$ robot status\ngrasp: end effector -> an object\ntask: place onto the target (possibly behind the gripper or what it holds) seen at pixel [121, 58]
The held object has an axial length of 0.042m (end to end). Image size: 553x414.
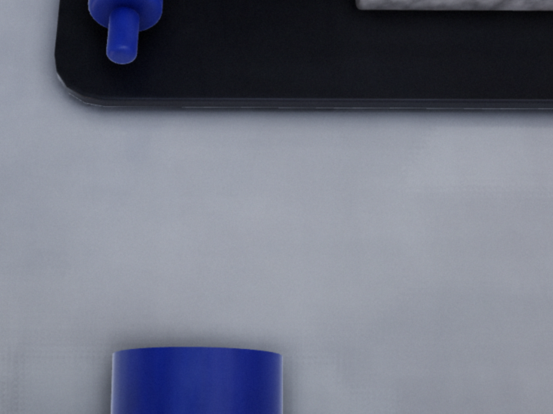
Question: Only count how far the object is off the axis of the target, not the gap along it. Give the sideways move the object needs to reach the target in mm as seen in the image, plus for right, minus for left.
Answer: -10.9 mm
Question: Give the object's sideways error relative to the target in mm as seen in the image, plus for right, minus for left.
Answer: +10.9 mm
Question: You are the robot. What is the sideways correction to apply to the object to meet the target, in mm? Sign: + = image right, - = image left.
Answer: -10.9 mm
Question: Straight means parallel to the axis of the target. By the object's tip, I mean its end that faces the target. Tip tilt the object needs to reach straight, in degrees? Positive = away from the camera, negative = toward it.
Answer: +6.9°
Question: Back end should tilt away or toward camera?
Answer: toward
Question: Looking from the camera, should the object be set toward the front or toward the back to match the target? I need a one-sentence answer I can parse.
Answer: It should be set toward the back.
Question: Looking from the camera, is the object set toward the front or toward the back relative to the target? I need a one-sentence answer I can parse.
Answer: It is set toward the front.
